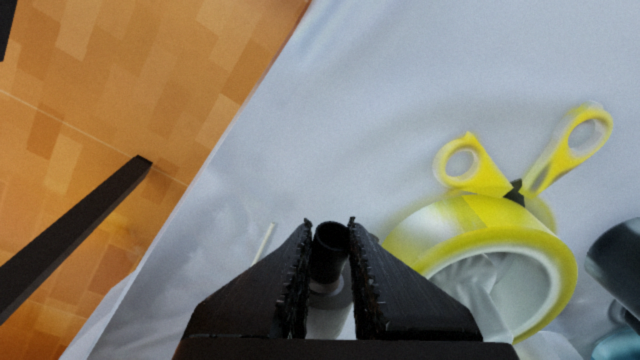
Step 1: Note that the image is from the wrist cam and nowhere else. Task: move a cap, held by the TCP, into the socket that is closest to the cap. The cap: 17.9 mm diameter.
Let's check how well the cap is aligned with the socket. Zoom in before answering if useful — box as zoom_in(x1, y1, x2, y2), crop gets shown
zoom_in(270, 210, 390, 330)
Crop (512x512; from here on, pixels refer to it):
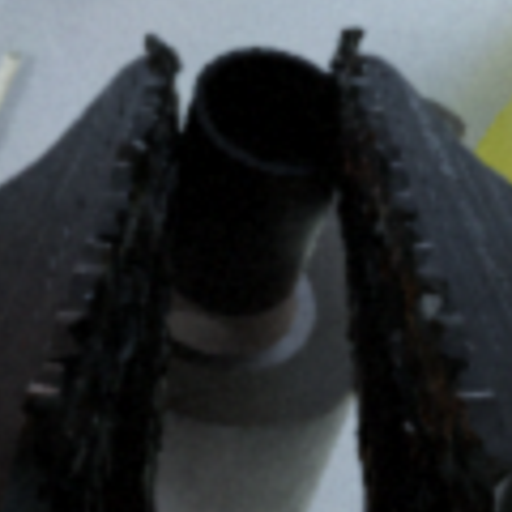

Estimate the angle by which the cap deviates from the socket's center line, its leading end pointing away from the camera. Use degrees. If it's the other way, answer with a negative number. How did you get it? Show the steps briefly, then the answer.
Leading end at (225, 255)
20 mm back along its center line: (264, 140)
If it were straight, that would be at (267, 123)
The difference has a component of 15.6 px towards the camera
At about 5.62 px/mm, that's 15.6 / 5.62 = 2.8 mm
Its tail end leans asin(2.8 / 20) = 8° that way, so its leading end points away from the camera
Answer: 8

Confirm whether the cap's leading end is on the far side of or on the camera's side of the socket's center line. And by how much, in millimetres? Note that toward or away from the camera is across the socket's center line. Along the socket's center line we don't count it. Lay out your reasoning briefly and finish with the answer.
Leading end at (225, 255), socket at (215, 286)
Gap along the axis ≈ 3.4 mm
Pushed straight in, it lands at (218, 276)
Its miss has a component of 10.5 px away from the camera
Scale that way ≈ 6.15 px/mm
Offset = 10.5 / 6.15 = 1.7 mm
Answer: 1.7 mm to the far side

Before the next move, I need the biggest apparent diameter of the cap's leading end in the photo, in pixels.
155

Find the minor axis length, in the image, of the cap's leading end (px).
123

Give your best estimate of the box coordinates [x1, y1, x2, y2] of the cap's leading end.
[149, 193, 300, 322]
